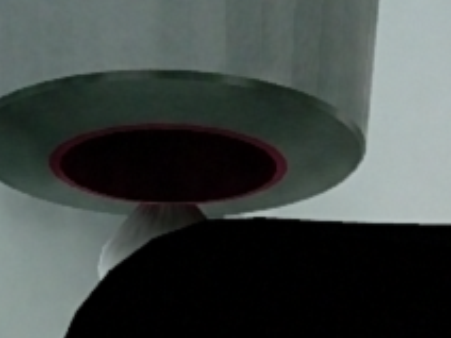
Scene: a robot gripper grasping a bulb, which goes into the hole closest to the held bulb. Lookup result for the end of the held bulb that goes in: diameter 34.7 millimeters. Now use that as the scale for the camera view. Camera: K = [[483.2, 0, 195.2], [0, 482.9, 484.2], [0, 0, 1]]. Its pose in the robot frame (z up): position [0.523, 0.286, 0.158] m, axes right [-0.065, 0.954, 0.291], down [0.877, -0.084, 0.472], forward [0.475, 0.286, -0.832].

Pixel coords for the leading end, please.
[167, 203]
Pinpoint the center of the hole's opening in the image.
[169, 173]
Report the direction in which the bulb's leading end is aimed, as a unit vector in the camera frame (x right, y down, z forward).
[0.01, -0.86, -0.51]
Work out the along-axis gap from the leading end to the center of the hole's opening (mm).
3.6 mm
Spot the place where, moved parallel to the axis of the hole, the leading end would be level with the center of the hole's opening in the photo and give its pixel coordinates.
[167, 180]
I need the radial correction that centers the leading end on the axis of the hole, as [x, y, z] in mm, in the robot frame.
[-0.8, -0.6, 3.7]
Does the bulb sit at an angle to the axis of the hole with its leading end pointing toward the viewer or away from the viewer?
Toward
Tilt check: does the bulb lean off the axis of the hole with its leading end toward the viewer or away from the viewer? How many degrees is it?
Toward, 14°
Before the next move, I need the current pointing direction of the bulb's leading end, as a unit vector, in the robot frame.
[-1.00, -0.06, 0.02]
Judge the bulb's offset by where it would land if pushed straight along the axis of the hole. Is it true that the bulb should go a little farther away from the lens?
No
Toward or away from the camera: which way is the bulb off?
Away from the camera
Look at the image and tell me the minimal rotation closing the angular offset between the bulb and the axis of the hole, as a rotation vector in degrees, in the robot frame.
[1, -14, -4]
